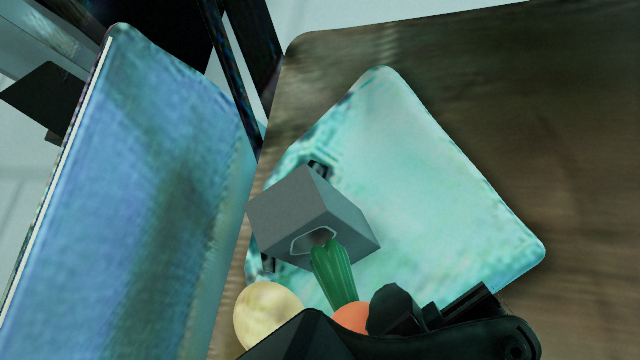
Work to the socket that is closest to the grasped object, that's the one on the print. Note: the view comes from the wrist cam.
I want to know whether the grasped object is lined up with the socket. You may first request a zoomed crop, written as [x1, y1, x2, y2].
[240, 180, 390, 330]
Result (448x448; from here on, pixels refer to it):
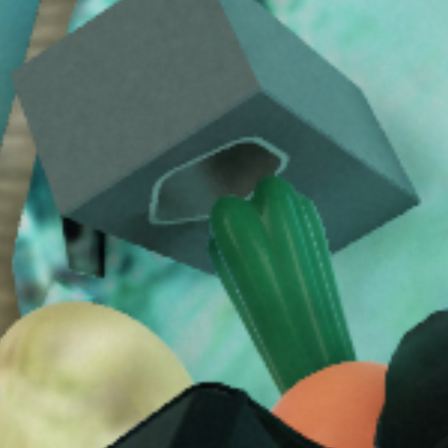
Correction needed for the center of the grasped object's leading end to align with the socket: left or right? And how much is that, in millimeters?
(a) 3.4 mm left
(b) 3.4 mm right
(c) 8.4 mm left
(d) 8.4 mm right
a
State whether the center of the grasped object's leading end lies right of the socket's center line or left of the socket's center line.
right
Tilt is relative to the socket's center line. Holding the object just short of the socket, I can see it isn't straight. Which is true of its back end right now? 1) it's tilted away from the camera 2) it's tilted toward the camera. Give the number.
2
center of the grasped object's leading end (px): (250, 204)
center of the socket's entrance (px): (216, 183)
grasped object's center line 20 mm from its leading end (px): (299, 316)
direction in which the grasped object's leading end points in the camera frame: [-0.33, -0.67, 0.67]
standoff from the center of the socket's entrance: 5.6 mm
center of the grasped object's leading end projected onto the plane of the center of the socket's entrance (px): (236, 173)
